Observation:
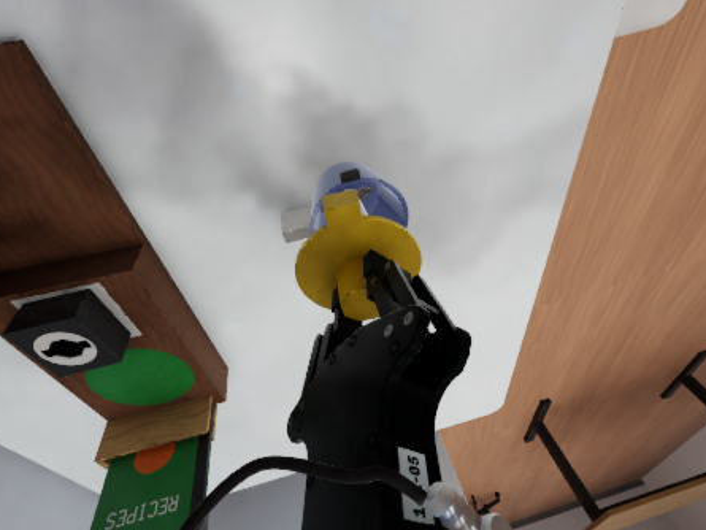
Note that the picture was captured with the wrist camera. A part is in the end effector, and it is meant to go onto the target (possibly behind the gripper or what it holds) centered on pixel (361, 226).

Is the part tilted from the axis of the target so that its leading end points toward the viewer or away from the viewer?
toward
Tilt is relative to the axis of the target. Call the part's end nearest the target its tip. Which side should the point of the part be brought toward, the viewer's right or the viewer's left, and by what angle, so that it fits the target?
The viewer's left, 7.0°
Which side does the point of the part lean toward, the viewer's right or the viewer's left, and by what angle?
The viewer's right, 7.0°
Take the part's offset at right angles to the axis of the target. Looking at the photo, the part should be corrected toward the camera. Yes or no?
No
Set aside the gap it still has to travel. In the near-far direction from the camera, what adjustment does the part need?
Move it farther from the camera.
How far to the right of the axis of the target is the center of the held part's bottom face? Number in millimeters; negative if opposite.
-9
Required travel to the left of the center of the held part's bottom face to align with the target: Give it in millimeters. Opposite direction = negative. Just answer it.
-9
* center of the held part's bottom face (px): [357, 257]
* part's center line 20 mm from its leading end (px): [361, 282]
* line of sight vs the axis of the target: 33.6 degrees
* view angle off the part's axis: 41.6 degrees
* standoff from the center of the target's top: 41 mm
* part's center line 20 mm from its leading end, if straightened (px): [365, 279]
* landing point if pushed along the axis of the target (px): [343, 220]
